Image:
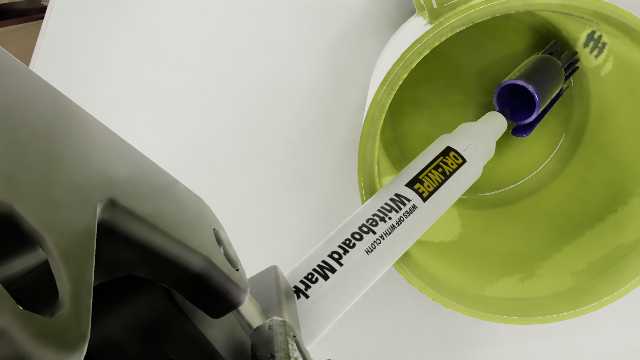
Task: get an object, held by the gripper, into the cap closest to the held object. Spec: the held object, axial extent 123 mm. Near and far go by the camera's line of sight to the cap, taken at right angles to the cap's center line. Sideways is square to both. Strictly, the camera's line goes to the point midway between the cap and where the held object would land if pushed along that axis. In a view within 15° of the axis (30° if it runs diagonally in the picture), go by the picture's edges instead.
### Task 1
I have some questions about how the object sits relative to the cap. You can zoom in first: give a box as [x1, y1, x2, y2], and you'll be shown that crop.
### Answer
[450, 20, 600, 170]
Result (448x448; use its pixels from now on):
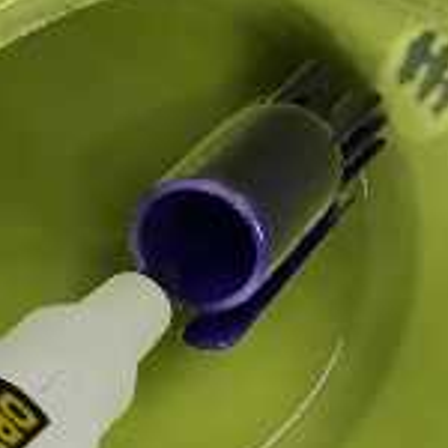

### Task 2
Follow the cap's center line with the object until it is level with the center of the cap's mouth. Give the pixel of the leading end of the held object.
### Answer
(244, 199)

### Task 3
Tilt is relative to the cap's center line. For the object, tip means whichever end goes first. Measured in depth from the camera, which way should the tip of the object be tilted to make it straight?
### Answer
Away from the camera

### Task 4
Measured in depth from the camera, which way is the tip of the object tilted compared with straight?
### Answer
Toward the camera

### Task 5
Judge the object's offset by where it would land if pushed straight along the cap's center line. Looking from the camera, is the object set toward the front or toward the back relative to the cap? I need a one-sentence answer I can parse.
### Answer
It is set toward the front.

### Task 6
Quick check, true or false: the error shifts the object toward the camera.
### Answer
True

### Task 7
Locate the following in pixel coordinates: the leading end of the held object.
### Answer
(173, 271)

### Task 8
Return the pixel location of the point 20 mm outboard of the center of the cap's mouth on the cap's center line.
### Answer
(116, 327)

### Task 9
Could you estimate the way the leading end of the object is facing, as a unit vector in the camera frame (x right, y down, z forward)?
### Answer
[0.64, -0.51, 0.58]

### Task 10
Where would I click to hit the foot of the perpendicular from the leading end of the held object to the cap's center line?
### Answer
(124, 318)
